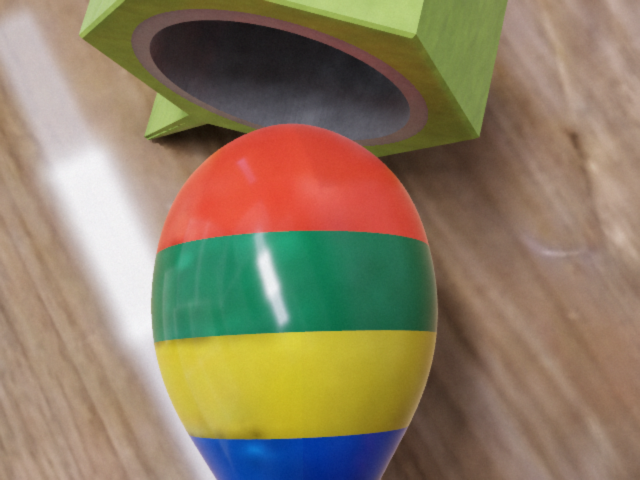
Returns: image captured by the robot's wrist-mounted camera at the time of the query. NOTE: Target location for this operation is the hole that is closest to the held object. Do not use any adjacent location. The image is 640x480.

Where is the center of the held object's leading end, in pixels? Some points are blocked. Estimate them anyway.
(289,128)

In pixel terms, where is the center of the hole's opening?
(280,89)

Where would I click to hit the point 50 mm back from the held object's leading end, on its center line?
(296,368)

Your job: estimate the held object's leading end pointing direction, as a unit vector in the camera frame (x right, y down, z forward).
[-0.03, -0.99, 0.17]

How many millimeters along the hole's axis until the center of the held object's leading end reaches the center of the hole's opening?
9.1 mm

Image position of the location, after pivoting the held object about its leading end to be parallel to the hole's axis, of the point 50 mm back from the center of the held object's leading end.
(229,361)

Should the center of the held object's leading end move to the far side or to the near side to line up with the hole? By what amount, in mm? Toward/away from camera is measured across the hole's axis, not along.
far side, 3.6 mm

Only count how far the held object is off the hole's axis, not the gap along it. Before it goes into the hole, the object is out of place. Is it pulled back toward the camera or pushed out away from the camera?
Pulled back

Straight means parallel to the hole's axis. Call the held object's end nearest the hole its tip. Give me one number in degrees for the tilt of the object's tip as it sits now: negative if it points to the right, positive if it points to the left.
+15°

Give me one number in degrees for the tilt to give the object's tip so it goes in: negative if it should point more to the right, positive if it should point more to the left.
-15°

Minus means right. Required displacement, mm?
4.1 mm
